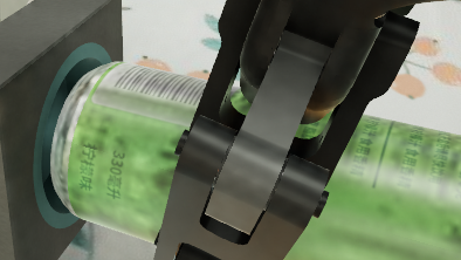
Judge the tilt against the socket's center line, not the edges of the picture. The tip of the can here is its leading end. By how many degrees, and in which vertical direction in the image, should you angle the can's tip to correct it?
3.5° down
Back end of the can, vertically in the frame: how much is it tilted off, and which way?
3.5°, down
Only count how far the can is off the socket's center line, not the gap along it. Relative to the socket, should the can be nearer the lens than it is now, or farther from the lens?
Farther
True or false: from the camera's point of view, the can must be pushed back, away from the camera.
True
